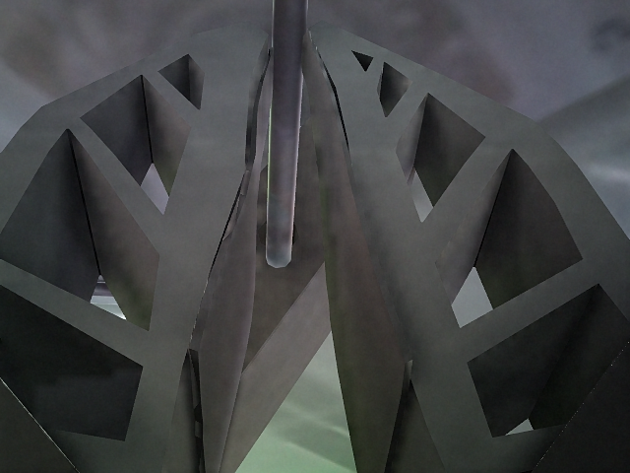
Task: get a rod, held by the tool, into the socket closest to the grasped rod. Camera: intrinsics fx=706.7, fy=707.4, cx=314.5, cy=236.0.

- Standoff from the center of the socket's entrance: 1.3 mm
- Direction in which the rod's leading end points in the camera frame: [-0.07, 0.69, 0.72]
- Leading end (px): [278, 258]
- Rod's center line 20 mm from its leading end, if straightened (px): [281, 189]
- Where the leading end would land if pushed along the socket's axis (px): [278, 262]
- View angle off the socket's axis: 37 deg
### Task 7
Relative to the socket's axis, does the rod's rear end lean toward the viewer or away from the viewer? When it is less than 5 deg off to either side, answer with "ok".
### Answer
Away
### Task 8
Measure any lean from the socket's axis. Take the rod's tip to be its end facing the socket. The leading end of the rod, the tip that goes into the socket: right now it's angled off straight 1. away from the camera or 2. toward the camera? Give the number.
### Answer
2
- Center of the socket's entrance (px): [278, 233]
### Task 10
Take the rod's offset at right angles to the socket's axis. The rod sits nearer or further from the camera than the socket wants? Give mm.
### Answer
Nearer, 6.8 mm.
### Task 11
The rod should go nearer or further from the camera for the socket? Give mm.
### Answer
Further, 6.8 mm.
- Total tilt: 7 deg
